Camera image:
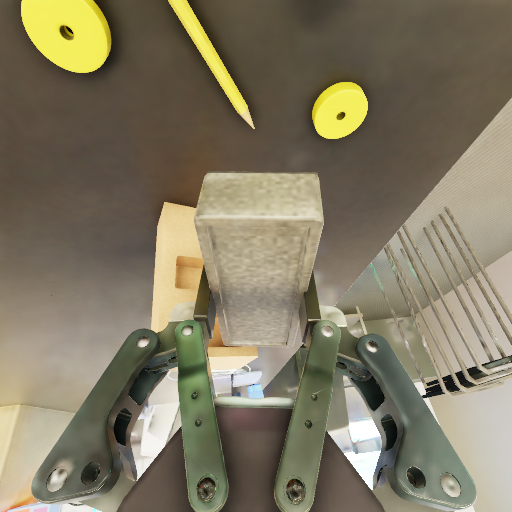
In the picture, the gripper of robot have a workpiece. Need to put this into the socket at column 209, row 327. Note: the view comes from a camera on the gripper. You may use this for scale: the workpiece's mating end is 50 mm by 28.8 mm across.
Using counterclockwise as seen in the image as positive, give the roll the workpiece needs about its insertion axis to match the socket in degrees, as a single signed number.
10
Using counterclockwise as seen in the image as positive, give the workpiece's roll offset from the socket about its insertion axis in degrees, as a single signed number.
-10
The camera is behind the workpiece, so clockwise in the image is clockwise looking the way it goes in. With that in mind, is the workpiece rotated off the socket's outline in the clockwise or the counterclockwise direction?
It's rotated off in the clockwise direction.
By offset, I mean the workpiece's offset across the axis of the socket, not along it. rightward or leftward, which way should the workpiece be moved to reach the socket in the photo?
leftward
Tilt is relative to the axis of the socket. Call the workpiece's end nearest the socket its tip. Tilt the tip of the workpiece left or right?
Left
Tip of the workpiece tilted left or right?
Right
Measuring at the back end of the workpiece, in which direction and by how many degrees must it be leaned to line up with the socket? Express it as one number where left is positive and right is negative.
-26°
